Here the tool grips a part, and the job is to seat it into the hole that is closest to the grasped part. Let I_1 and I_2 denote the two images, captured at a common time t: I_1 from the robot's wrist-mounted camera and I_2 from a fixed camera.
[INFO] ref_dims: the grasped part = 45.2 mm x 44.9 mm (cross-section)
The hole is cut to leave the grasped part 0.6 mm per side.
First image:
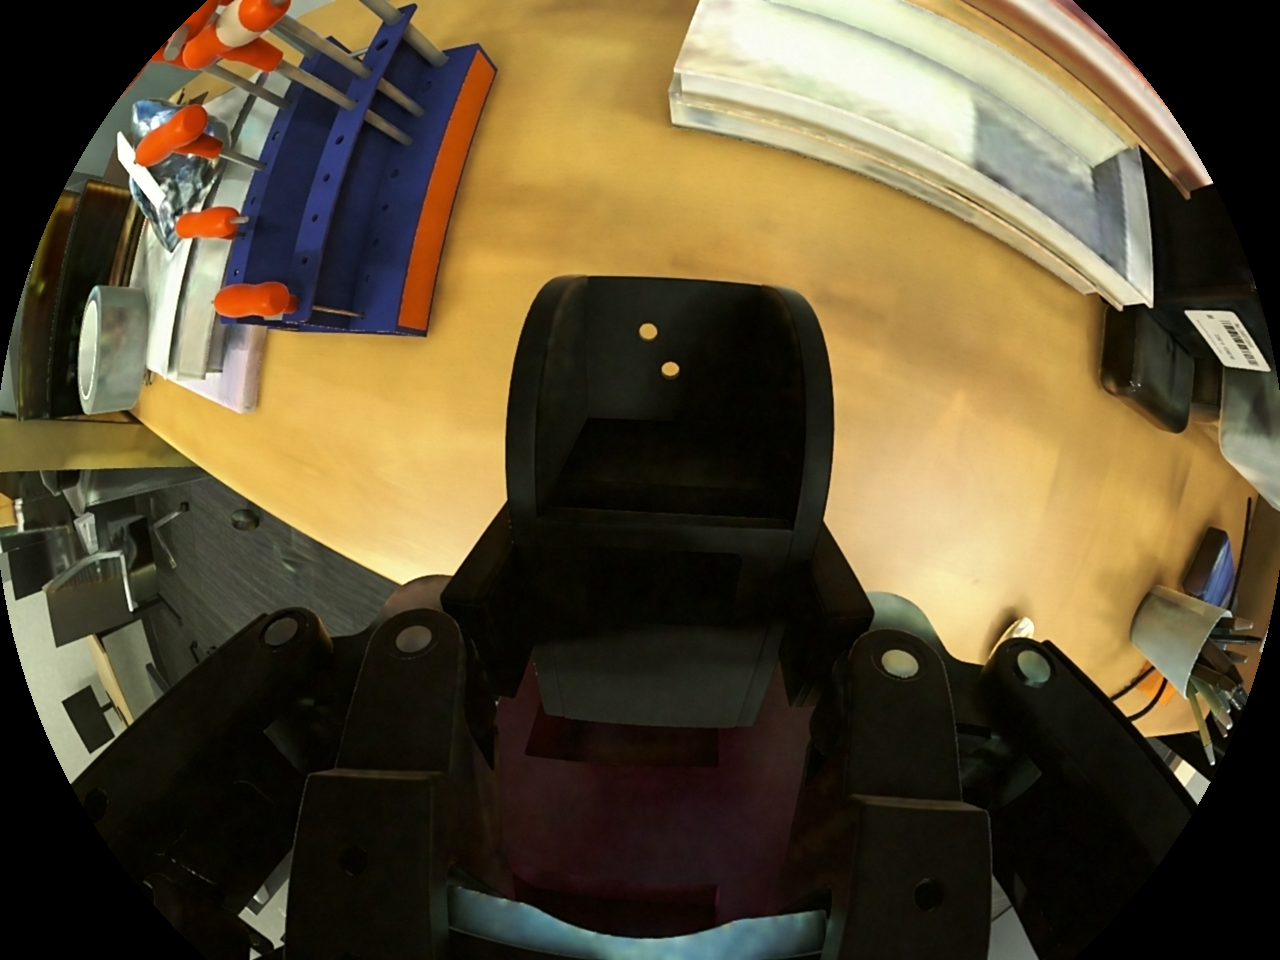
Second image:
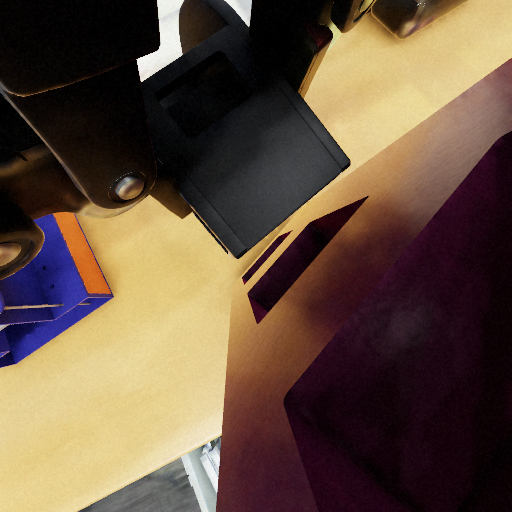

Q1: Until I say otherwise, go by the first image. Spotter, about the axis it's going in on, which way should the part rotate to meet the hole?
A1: Clockwise

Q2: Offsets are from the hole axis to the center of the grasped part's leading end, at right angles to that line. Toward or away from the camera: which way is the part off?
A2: Away from the camera

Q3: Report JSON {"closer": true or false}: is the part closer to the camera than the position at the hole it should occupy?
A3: {"closer": false}

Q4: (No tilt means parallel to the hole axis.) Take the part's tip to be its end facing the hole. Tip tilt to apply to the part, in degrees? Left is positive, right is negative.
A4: -8°

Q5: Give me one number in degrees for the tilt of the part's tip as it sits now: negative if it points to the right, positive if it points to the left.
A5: +8°

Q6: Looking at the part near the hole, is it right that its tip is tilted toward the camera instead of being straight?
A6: No

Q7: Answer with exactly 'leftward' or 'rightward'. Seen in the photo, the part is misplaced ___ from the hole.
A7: rightward

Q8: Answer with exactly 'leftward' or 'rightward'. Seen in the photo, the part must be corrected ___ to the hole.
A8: leftward

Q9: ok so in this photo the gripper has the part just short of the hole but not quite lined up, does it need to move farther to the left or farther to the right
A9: farther to the left
